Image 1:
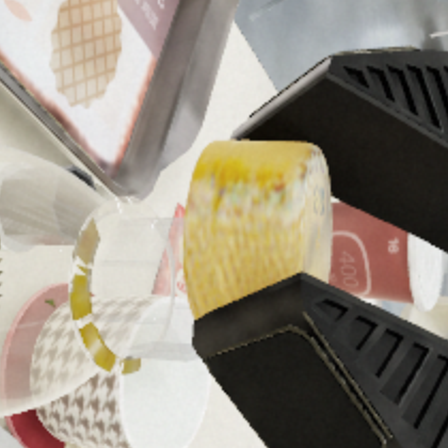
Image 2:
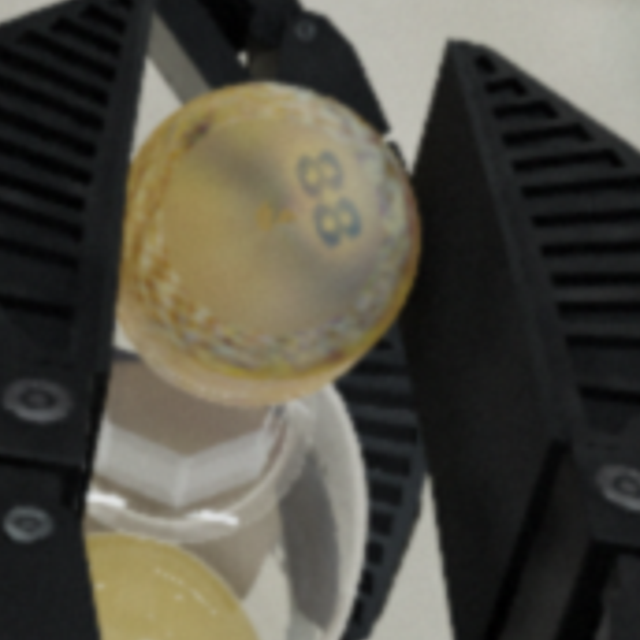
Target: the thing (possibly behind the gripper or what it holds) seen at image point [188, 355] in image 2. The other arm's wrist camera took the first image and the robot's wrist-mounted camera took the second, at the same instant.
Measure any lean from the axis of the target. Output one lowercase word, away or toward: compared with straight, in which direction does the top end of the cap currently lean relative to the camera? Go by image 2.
toward
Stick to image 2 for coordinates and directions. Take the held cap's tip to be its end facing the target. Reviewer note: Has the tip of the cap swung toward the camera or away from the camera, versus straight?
The tip has swung 11° away from the camera.
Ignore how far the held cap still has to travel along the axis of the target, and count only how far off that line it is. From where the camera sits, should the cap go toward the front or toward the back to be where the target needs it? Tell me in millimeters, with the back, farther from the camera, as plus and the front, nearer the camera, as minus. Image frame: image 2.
-9.5 mm
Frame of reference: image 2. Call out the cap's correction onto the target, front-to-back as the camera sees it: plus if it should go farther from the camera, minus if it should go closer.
-9.5 mm
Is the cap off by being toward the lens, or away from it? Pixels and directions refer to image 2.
Away from the lens, 9.5 mm.
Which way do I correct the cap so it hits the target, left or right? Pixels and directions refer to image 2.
left
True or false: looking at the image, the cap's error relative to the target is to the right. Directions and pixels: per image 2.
True
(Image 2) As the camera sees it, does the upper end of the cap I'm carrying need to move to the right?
No
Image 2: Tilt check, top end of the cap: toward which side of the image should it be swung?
Left
